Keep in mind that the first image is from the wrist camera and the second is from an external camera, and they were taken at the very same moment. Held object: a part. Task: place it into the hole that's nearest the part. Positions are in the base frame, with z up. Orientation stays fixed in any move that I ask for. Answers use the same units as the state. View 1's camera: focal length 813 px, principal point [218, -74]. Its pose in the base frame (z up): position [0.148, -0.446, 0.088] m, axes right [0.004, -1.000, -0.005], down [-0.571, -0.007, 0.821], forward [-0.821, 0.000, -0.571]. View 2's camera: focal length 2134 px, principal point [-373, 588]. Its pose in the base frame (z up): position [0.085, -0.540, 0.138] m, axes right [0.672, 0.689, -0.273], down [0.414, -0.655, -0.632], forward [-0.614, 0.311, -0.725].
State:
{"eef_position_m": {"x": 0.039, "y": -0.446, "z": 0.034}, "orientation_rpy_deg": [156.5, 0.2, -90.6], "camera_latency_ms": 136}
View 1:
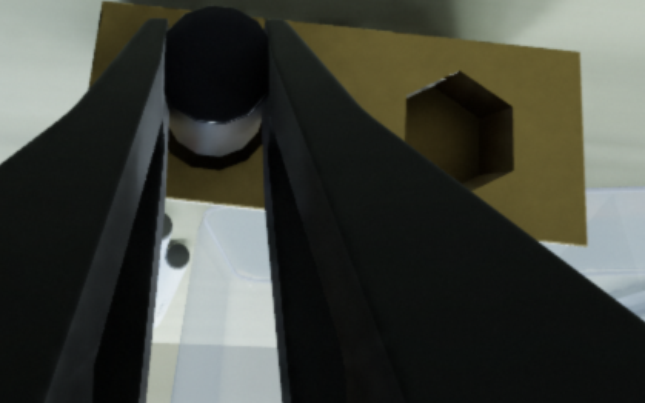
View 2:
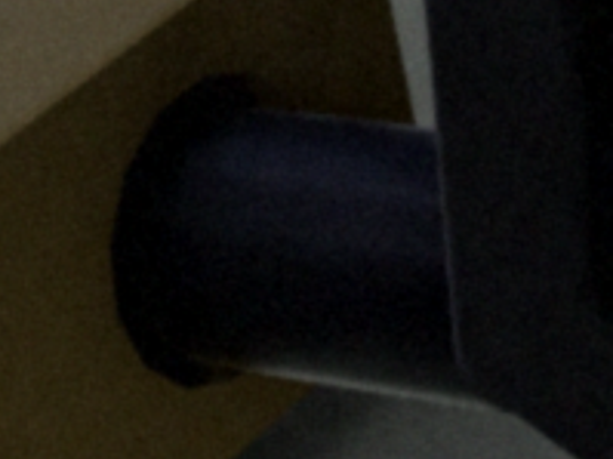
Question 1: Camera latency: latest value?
136 ms
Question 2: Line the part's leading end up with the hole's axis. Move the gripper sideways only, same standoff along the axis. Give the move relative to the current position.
{"x": 0.000, "y": 0.000, "z": 0.000}
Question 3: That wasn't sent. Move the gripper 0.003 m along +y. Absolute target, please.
{"x": 0.039, "y": -0.443, "z": 0.034}
